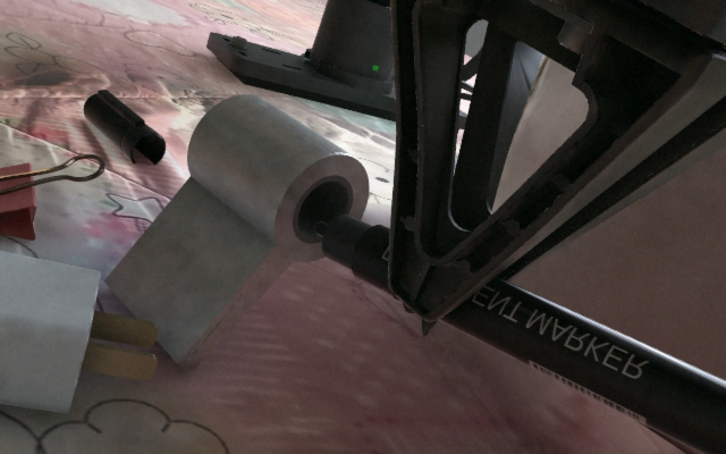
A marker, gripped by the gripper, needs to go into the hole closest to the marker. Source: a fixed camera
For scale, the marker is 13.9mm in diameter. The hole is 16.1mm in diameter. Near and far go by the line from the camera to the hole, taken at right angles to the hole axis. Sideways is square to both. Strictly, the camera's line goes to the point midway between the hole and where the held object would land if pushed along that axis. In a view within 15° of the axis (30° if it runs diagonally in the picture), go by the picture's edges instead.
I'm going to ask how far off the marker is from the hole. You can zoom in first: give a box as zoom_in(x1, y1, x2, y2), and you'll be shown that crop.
zoom_in(220, 140, 410, 330)
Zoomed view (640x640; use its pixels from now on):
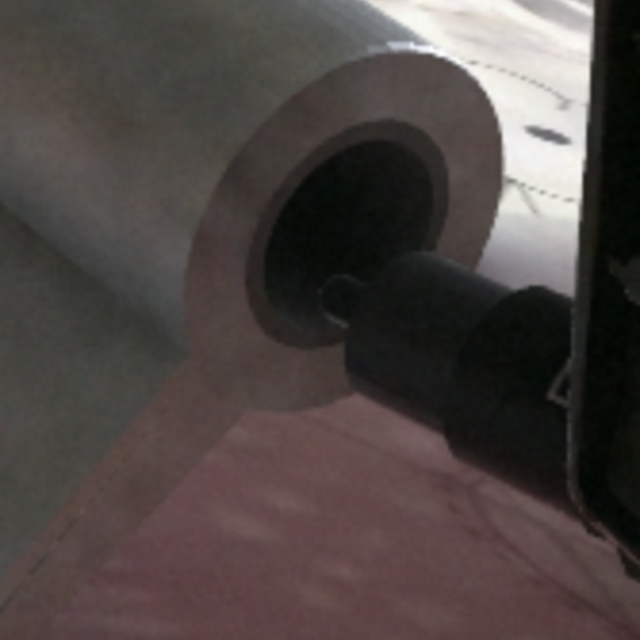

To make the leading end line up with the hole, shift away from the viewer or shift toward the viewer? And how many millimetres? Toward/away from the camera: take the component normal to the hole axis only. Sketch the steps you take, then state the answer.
Leading end at [324, 290], hole at [350, 236]
Gap along the axis ≈ 2.2 mm
Pushed straight in, it lands at [306, 277]
Its miss has a component of 10.3 px toward the viewer
Scale that way ≈ 8.73 px/mm
Offset = 10.3 / 8.73 = 1.2 mm
So: away, 1.2 mm

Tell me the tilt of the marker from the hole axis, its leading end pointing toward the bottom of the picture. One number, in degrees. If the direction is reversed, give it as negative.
+9

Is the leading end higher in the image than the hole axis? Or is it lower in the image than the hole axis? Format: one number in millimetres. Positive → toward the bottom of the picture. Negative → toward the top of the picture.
+4.4
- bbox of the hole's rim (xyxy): [263, 139, 433, 330]
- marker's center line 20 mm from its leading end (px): [530, 388]
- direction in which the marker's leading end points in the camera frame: [-0.75, -0.34, 0.57]
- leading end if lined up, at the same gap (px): [368, 249]
